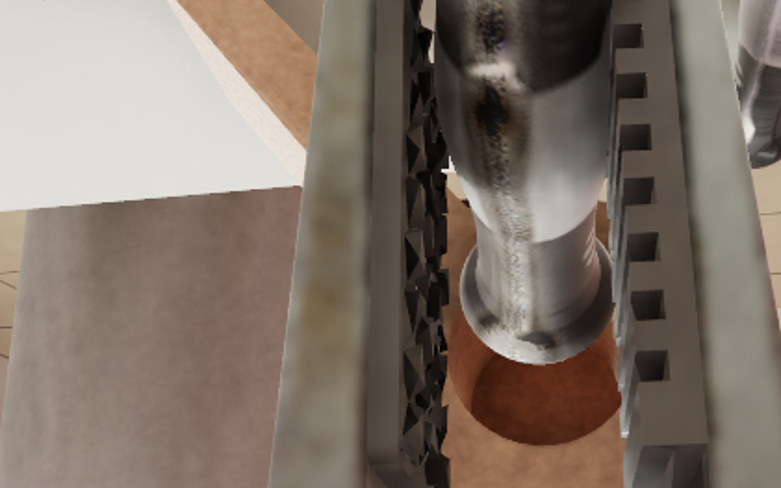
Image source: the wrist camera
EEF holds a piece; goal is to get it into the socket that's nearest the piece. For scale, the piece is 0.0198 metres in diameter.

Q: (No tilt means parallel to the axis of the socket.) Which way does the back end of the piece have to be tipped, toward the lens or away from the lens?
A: Toward the lens
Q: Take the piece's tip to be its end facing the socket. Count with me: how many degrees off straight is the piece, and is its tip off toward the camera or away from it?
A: 3.9 degrees, toward the camera.
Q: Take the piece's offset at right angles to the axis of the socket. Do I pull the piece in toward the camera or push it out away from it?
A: Pull it in toward the camera, 7.1 mm.
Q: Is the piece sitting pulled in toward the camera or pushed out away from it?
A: Pushed out away from the camera, 7.1 mm.
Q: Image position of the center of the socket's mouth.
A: (542, 350)
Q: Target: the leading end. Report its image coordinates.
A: (539, 295)
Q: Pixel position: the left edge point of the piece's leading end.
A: (463, 300)
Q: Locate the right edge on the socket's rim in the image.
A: (637, 343)
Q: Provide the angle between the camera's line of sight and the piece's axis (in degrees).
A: 21.1°
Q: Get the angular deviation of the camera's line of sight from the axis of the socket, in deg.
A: 14.2°
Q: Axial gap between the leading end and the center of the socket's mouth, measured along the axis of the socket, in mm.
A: Can't tell exactly when looking along the axis: roughly 0 to 5 mm. A side view would settle it.
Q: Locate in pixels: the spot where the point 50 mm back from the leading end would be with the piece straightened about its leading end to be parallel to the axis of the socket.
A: (527, 119)
